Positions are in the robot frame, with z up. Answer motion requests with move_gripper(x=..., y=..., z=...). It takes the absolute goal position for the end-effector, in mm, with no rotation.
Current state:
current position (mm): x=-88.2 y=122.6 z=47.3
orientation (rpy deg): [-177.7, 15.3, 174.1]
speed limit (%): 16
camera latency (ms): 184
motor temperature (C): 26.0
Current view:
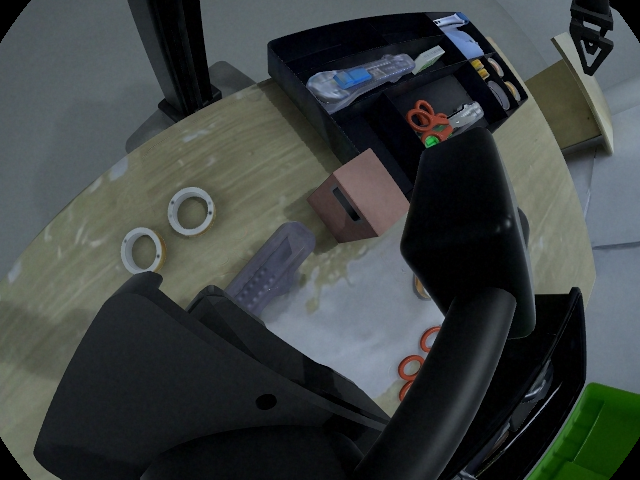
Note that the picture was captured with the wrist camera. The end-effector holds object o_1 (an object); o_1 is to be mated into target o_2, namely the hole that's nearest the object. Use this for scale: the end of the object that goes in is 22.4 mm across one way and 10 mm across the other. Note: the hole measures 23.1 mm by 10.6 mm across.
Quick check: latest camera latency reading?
184 ms
